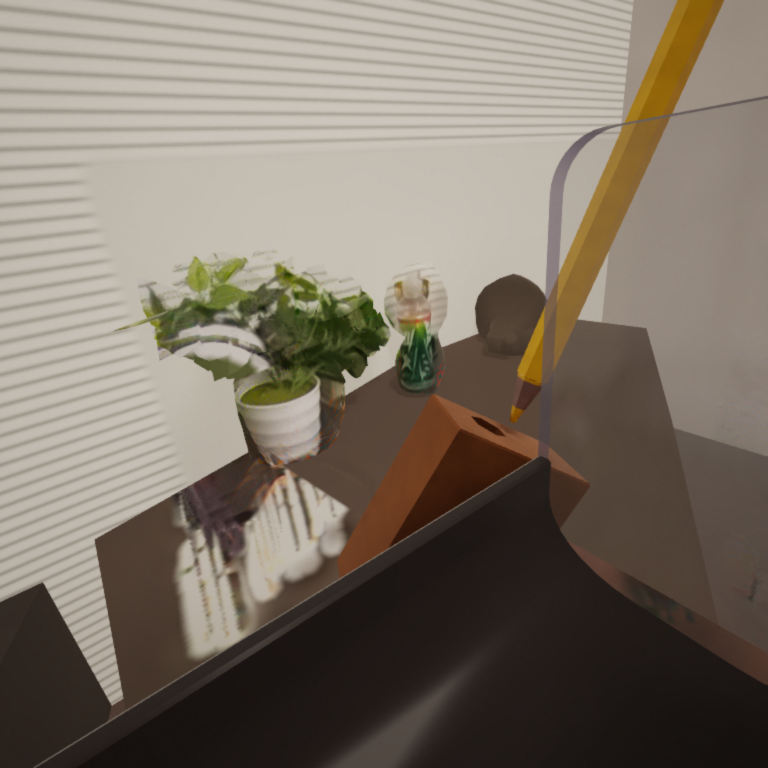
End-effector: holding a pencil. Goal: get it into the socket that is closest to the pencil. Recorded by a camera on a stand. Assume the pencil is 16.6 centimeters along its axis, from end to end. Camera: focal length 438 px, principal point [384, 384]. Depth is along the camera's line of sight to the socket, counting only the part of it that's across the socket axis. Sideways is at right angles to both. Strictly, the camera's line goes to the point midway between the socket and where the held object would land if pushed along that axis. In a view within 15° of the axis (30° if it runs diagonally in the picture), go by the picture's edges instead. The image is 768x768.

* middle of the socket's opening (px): [488, 426]
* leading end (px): [512, 421]
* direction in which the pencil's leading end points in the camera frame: [-0.30, 0.90, 0.30]
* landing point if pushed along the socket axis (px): [505, 432]
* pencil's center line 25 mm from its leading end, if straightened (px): [569, 330]
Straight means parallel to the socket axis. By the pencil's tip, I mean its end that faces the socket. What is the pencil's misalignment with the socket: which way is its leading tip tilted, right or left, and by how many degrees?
Right, 8 degrees
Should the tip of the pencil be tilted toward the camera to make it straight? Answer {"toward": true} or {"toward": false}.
{"toward": true}
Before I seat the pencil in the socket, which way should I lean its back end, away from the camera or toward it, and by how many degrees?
Away from the camera, by 7 degrees.
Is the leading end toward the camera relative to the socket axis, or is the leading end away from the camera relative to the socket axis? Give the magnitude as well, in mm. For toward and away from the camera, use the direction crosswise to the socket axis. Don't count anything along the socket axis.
away, 4.4 mm
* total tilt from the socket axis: 10 deg
